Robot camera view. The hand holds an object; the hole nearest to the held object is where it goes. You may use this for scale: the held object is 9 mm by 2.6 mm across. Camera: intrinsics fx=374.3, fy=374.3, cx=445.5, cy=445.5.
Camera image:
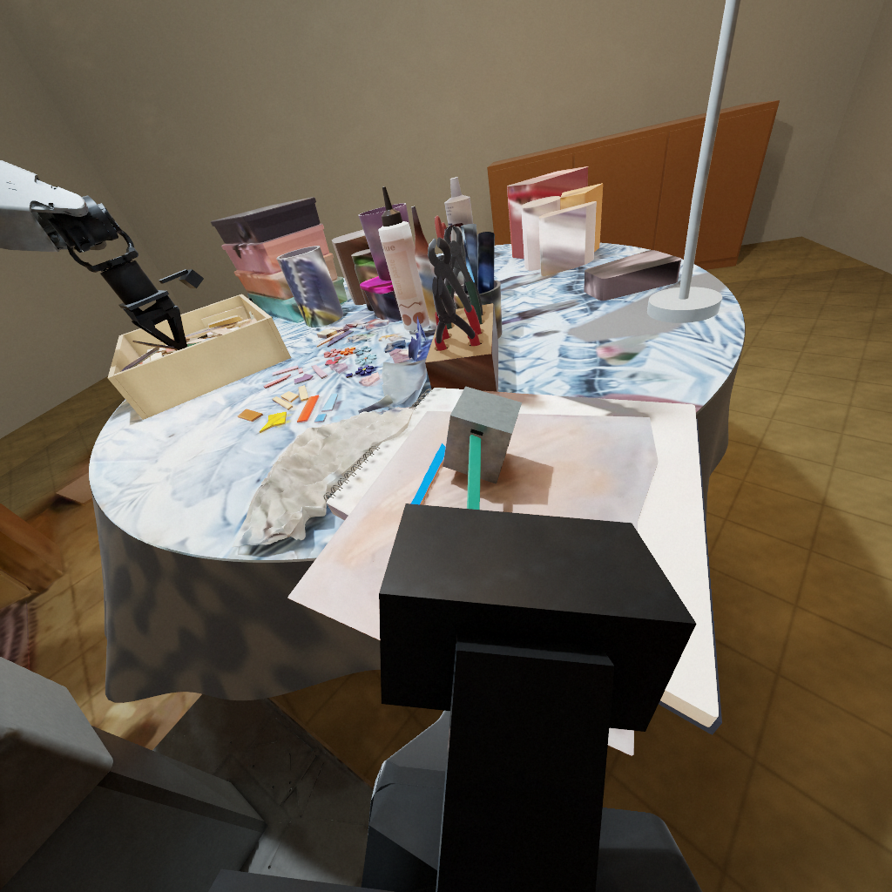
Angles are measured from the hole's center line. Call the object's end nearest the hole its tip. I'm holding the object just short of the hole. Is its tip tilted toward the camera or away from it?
Away from the camera.

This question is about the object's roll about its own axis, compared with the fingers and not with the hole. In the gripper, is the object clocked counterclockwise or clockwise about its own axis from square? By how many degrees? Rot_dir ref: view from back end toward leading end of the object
Can't tell exactly from this view: probably between 28° clockwise and 0°. A closer look or another angle would help.

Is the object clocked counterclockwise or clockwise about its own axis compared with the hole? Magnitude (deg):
Hard to tell from this view: probably between 23° clockwise and 5° counterclockwise. A closer look or another angle would help.
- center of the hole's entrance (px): x=476, y=432
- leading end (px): x=475, y=437
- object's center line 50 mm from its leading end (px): x=473, y=483
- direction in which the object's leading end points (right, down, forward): [0.08, -0.66, 0.75]
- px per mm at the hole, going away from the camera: 0.9
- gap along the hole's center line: 3.8 mm
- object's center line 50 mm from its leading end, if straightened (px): x=456, y=481
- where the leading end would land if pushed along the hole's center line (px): x=476, y=434
